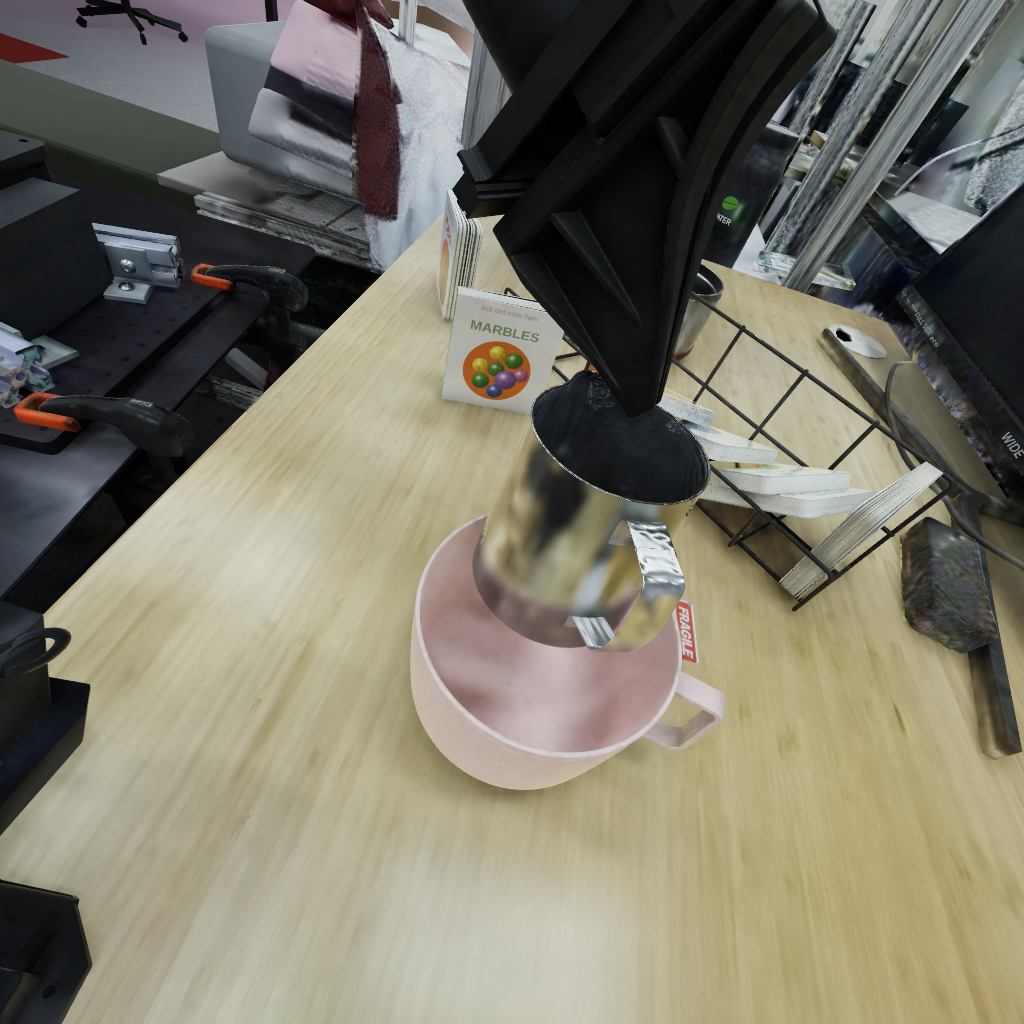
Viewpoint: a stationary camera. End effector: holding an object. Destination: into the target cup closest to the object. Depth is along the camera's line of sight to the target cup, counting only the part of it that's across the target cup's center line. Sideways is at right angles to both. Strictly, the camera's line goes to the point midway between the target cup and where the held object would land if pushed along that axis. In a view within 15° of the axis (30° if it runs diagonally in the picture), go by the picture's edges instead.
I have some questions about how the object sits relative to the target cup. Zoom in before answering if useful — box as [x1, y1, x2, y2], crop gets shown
[230, 300, 800, 870]
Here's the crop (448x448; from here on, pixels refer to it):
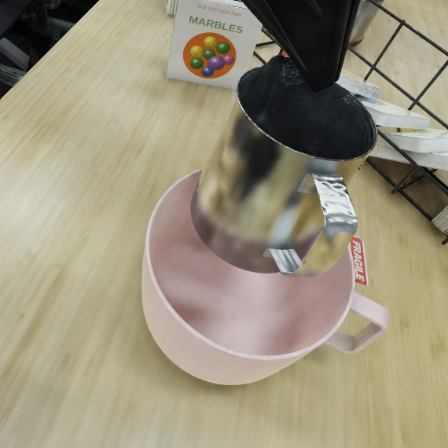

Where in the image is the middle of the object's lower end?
(252, 217)

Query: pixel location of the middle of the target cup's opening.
(254, 244)

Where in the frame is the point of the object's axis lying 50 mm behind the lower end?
(281, 159)

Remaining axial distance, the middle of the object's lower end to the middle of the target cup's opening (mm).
5.5 mm

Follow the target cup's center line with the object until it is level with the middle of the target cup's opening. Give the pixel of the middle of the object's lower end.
(249, 222)

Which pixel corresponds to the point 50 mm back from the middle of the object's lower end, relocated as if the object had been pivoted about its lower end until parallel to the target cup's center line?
(280, 163)

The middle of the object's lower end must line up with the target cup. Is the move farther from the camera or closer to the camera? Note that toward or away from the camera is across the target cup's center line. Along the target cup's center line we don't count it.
Closer

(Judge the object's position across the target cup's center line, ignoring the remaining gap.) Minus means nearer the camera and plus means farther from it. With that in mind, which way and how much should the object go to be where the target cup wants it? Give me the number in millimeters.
-12.1 mm

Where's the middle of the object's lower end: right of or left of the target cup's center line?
Left

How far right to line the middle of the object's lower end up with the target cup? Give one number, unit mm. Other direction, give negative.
+8.5

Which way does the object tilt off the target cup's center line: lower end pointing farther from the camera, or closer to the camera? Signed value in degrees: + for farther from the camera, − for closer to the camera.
-3

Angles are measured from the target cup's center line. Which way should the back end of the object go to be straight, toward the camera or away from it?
Toward the camera, by 3°.
